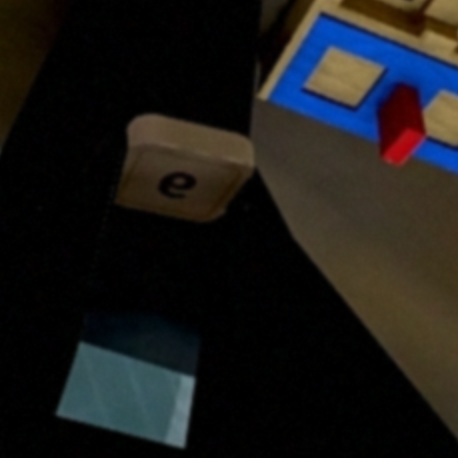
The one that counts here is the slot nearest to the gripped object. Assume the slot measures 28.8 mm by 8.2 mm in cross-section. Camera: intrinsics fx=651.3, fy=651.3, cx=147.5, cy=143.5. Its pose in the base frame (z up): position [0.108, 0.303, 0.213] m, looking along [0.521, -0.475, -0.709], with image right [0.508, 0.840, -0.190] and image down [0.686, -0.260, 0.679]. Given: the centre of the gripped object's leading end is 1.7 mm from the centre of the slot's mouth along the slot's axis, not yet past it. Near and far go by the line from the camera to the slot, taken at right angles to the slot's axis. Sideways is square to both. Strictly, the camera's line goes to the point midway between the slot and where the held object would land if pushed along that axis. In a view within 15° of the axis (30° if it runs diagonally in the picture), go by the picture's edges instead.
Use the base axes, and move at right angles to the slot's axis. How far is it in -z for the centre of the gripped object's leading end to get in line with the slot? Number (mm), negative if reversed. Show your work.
Move right ≈ 1.9 mm, along [0.74, 0.65, 0.20]
Move away from the camera ≈ -2.0 mm, along [0.15, 0.13, -0.98]
z: 1.9 × 0.2 + -2.0 × -0.98 = 2.3 mm
Answer: -2.3
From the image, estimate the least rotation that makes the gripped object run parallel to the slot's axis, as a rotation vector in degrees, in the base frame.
[-6, -5, 1]
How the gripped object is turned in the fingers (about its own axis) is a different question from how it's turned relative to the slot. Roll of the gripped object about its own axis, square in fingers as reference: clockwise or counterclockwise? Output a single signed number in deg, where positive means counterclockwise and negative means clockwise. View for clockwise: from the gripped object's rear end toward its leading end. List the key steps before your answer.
Across its leading end, its midline runs from [110, 190] to [207, 211]
Square in the fingers, that would run from [111, 186] to [207, 215]
So it's rolled about 6° counterclockwise
Answer: 6
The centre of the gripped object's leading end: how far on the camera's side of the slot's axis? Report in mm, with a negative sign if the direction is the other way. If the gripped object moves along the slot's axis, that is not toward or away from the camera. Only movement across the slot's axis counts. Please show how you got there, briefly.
Leading end at [159, 201], slot at [161, 214]
Gap along the axis ≈ 1.7 mm
Pushed straight in, it lands at [157, 205]
Its miss has a component of 6.3 px away from the camera
Scale that way ≈ 3.13 px/mm
Offset = 6.3 / 3.13 = 2.0 mm
Answer: -2.0
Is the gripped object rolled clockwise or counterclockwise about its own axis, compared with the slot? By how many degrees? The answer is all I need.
counterclockwise, 8 deg
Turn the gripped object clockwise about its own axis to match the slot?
yes
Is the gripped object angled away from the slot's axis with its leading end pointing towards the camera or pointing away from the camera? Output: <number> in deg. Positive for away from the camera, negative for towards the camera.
8
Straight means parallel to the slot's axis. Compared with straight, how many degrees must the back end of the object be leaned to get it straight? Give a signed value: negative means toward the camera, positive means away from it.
+8°
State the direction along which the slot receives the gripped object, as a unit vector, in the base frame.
[0.66, -0.75, 0.00]
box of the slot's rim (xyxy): [101, 183, 218, 247]
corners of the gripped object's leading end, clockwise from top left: [112, 177], [207, 198], [207, 224], [108, 204]
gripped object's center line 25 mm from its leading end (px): [194, 145]
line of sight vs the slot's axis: 40 deg
